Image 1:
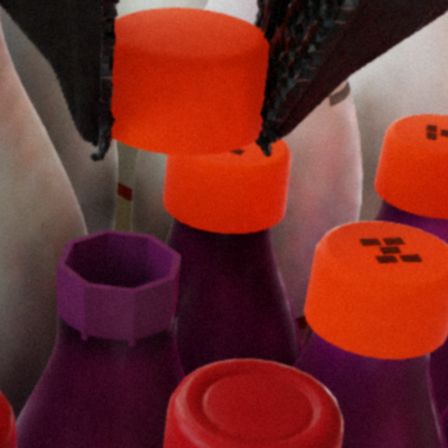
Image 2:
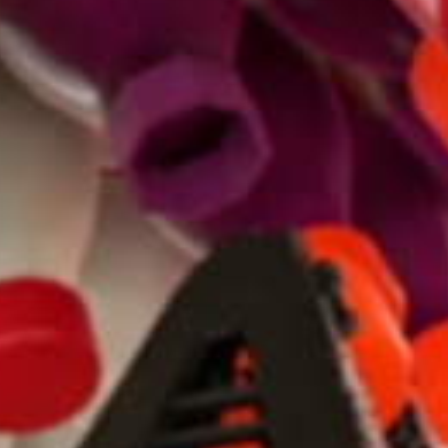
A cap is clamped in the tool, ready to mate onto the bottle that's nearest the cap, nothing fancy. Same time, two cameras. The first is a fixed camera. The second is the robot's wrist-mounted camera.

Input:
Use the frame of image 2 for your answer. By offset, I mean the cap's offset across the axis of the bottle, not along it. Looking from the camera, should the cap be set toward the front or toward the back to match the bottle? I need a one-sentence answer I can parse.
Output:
It should be set toward the front.
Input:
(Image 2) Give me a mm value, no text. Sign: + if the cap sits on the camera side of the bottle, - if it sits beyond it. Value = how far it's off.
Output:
-10.1
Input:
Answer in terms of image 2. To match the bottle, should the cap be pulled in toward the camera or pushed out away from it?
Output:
Pulled in
